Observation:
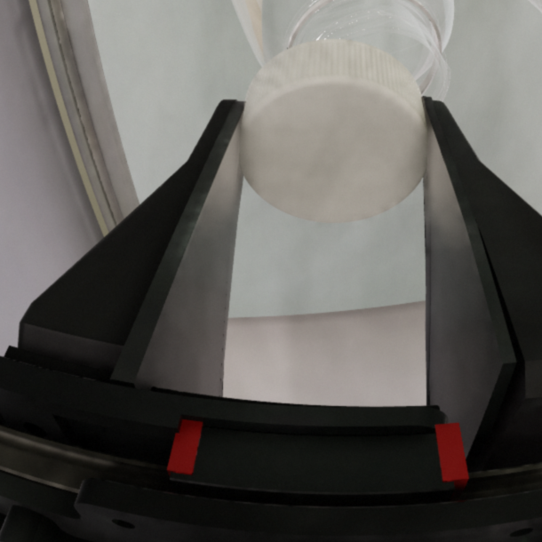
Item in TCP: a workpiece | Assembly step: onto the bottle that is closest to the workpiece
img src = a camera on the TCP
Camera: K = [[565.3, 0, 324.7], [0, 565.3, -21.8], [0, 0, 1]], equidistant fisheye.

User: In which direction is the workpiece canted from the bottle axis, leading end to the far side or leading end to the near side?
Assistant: far side
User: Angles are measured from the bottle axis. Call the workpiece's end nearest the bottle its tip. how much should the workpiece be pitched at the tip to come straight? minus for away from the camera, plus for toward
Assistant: +2.6°
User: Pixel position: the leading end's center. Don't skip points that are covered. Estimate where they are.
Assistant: (333,116)
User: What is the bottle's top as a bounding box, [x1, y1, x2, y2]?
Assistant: [301, 27, 448, 149]
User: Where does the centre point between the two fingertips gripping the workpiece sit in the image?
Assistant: (333,151)
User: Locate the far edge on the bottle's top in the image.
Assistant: (387,147)
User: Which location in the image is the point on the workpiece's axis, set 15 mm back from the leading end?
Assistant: (333,157)
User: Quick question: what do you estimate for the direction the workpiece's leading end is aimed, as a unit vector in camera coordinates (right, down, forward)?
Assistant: [0.02, -0.38, 0.92]
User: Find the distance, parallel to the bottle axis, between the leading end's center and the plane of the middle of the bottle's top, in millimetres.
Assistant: 5.7 mm
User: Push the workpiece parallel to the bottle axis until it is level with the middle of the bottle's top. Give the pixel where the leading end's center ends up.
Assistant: (331,103)
